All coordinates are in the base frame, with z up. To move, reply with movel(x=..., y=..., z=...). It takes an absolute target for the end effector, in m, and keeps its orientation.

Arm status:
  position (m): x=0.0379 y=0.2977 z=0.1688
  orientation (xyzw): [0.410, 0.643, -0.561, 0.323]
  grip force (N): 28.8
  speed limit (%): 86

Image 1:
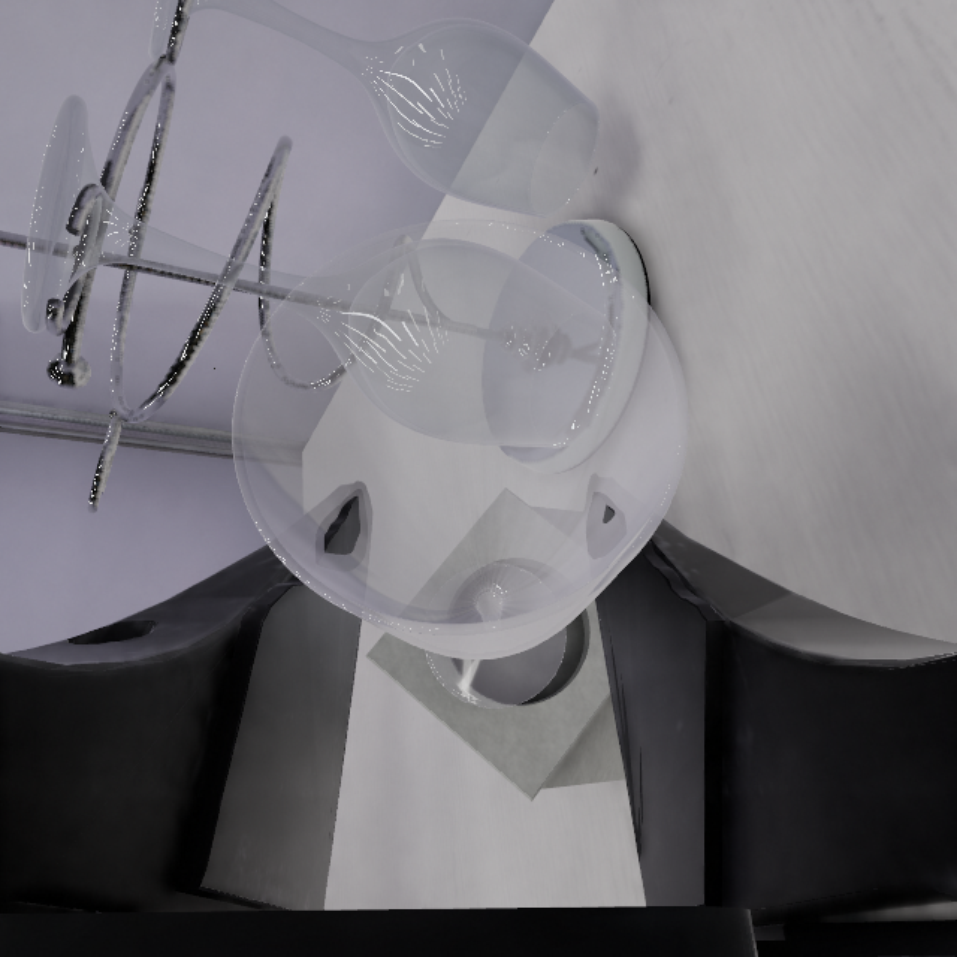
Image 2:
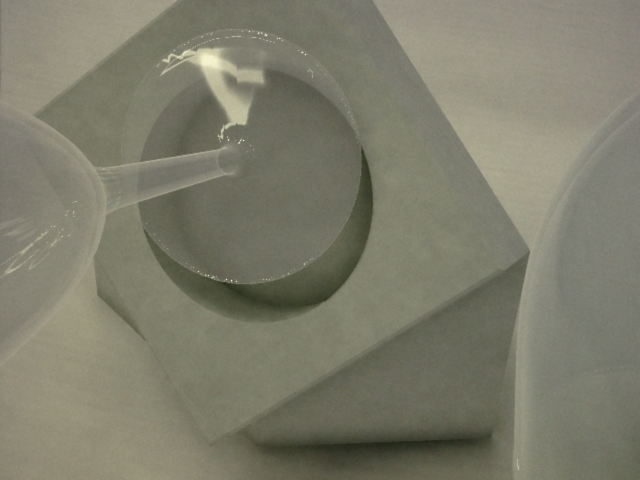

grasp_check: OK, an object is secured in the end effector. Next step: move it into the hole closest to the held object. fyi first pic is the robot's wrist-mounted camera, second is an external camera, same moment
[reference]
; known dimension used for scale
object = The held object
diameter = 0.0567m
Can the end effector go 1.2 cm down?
movel(x=0.0379, y=0.2977, z=0.1568)
